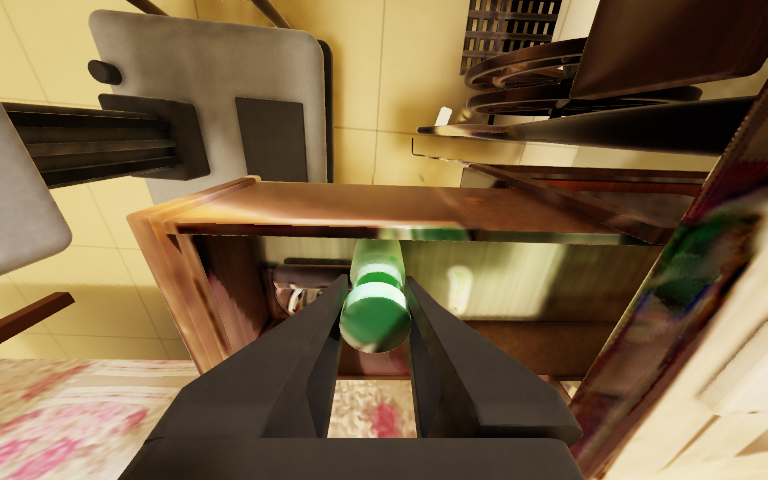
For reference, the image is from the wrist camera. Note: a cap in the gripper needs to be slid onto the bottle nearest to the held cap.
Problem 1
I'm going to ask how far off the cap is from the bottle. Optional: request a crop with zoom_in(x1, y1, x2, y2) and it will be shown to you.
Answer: zoom_in(310, 250, 410, 350)
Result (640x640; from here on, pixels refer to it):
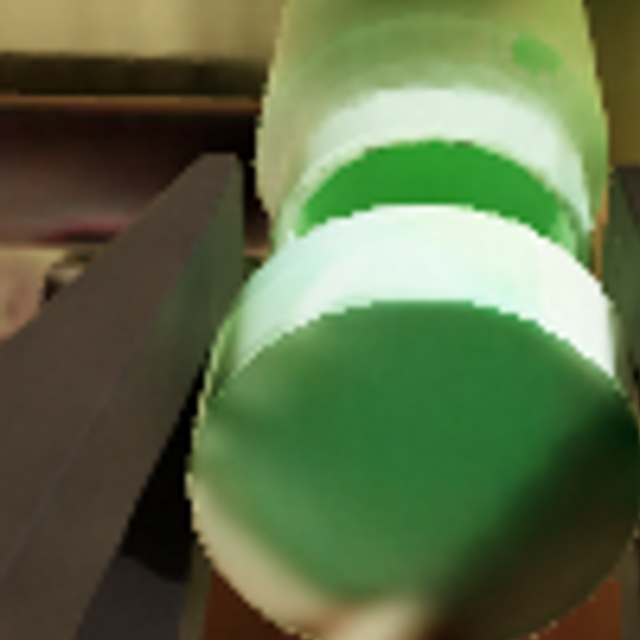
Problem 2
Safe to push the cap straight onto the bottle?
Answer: Not yet. Swing the cap's rear end 4.0° away from the camera, pivoting on its leading end. Shift the cap 0.6 mm right and 2.0 mm towards the camera. Then push it straight on.
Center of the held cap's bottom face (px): (421, 381)
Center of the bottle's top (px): (431, 266)
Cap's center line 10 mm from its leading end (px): (420, 482)
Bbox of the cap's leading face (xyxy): [212, 201, 629, 543]
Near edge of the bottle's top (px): (434, 127)
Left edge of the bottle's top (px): (266, 264)
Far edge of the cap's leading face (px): (418, 544)
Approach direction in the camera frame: [-0.02, -0.43, 0.90]
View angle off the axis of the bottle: 38.1°
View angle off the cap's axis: 38.3°
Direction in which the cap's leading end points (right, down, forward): [-0.03, -0.36, 0.93]
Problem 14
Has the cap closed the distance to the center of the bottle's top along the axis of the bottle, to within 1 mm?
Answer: No
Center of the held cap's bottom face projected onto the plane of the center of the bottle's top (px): (423, 287)
